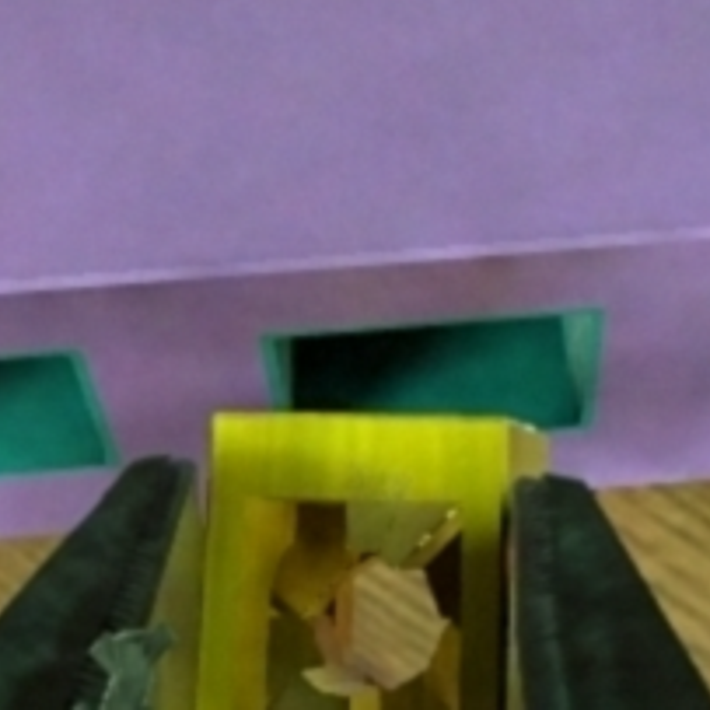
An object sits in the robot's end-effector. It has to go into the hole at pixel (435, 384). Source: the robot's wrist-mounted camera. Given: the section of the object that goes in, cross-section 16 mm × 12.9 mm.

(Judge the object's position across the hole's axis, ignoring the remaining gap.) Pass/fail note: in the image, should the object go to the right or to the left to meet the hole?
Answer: To the right
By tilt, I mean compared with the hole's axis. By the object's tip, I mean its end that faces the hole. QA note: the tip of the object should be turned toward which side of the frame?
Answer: Left
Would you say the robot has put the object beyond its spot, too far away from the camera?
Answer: No
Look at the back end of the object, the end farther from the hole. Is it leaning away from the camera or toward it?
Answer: Away
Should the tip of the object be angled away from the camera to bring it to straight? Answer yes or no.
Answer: yes
